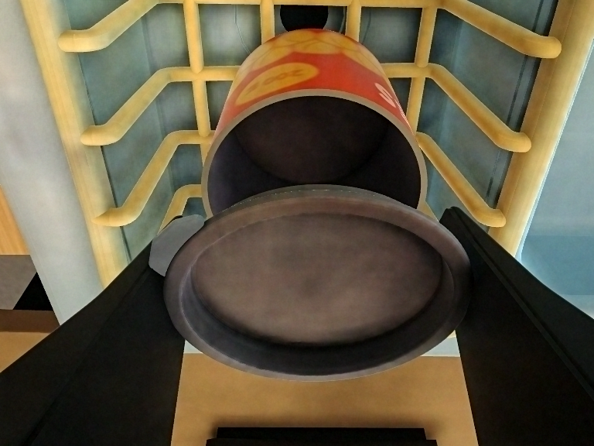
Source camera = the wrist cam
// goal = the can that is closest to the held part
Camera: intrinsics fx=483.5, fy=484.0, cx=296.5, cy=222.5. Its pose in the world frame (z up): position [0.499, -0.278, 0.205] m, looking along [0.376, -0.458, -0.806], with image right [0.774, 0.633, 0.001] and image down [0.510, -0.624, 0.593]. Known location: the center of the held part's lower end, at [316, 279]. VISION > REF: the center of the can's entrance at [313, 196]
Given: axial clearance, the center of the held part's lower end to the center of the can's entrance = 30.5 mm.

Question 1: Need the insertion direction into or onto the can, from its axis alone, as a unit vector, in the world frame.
[0.00, 0.00, -1.00]
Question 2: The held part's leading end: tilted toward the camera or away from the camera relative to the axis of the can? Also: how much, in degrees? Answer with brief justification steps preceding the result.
If it were straight, the held part would be seen about 43° from end-on
It's seen about 52° from end-on
Its rear end leans 52 - 43 = 9° away from the camera, so its leading end points toward the camera
=> 9 degrees toward
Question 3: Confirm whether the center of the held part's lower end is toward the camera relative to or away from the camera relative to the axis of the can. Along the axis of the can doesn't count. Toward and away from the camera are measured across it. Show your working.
Leading end at [316, 279], can at [313, 196]
Gap along the axis ≈ 30.5 mm
Pushed straight in, it lands at [312, 204]
Its miss has a component of 8.6 px away from the camera
Scale that way ≈ 2.99 px/mm
Offset = 8.6 / 2.99 = 2.9 mm
=> Away
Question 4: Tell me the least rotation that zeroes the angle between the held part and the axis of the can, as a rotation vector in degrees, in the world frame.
[-6, -6, 0]
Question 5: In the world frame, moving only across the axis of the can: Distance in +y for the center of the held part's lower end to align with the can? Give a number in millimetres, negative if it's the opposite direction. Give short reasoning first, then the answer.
Move right ≈ 0.4 mm, along [0.73, 0.68, 0.00]
Move away from the camera ≈ -2.9 mm, along [0.68, -0.73, 0.00]
y: 0.4 × 0.68 + -2.9 × -0.73 = 2.4 mm
=> 2.4
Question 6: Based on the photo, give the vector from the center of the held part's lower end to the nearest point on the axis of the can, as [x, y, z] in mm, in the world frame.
[-1.6, 2.4, 0.0]
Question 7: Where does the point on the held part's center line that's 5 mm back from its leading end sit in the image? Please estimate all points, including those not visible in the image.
[316, 297]
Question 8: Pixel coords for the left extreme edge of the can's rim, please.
[208, 201]
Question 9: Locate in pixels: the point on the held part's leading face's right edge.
[443, 273]
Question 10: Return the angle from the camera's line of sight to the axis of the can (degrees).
33
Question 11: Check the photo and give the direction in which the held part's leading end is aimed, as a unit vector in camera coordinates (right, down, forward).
[-0.01, -0.70, 0.71]
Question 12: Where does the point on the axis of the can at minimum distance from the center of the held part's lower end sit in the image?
[317, 269]
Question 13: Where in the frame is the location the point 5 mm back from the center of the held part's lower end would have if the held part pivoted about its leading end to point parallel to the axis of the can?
[316, 294]
